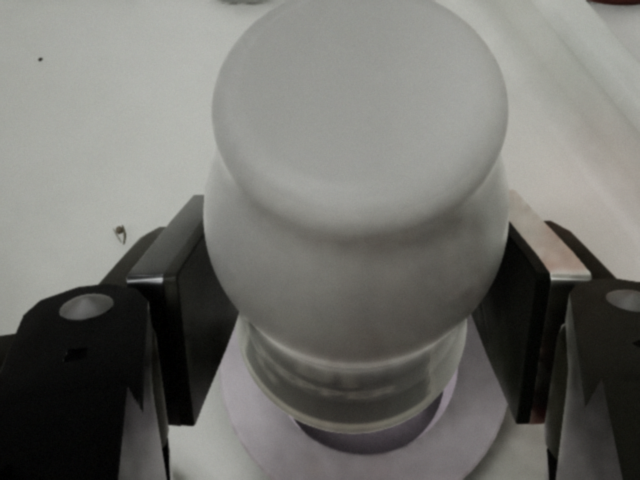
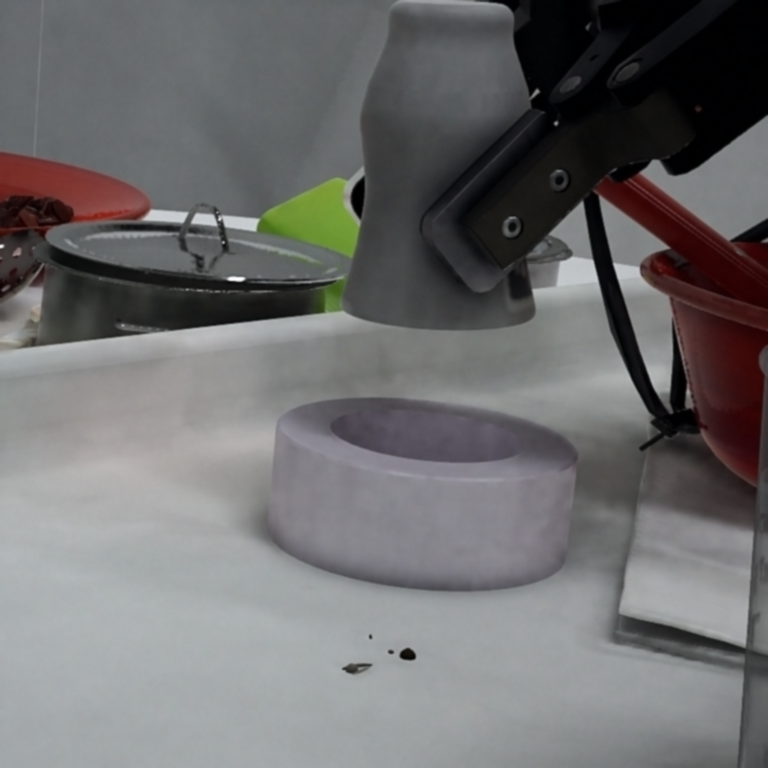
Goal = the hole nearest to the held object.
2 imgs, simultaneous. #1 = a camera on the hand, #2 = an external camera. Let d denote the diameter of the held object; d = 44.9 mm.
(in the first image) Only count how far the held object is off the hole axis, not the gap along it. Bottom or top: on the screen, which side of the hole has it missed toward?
top
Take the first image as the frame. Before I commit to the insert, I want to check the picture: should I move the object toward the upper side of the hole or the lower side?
Move it toward the lower side in the picture.
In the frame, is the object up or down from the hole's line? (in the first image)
It's up from the line in the frame.
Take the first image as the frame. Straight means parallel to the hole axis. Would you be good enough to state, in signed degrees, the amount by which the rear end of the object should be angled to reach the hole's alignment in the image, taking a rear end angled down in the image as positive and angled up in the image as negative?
+3°
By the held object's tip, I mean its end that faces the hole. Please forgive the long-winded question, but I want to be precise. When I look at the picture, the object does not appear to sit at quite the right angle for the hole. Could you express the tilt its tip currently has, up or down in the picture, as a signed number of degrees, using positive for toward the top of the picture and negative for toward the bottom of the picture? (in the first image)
-3°
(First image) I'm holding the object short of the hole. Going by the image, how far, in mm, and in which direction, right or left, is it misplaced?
2.9 mm, left
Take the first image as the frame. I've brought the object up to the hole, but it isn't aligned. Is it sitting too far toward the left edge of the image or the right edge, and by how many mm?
The left edge, 2.9 mm
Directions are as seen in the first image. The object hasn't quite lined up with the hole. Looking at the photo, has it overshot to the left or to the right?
It has overshot to the left.
